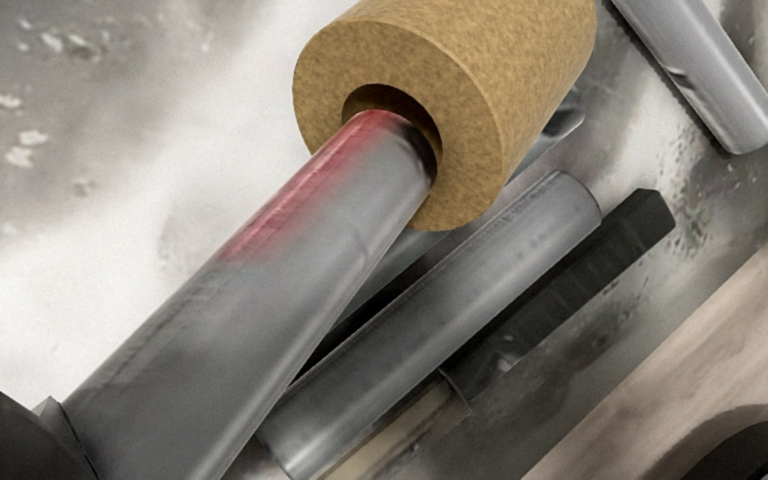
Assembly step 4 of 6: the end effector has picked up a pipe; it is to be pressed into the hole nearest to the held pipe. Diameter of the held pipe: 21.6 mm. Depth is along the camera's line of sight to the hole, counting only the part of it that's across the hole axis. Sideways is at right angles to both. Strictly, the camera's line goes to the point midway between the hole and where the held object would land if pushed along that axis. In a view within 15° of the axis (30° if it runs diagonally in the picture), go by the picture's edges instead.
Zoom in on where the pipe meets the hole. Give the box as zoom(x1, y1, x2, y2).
zoom(110, 0, 570, 460)
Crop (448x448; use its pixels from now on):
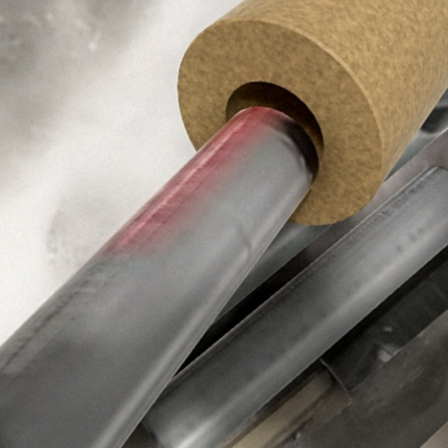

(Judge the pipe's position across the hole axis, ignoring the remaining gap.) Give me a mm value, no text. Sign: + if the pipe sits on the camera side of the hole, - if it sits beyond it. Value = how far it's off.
-3

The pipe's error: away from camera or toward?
Away from the camera.

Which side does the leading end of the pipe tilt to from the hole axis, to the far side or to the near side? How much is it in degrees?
far side, 4°

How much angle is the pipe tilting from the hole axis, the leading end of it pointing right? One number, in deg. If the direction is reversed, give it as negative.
-1

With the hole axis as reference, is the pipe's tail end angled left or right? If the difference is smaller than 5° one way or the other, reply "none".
none
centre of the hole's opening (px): [273, 133]
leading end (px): [270, 154]
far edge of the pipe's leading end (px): [245, 180]
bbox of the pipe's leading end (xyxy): [225, 107, 318, 197]
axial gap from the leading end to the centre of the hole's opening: 2 mm
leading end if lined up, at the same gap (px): [268, 137]
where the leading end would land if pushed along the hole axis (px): [275, 149]
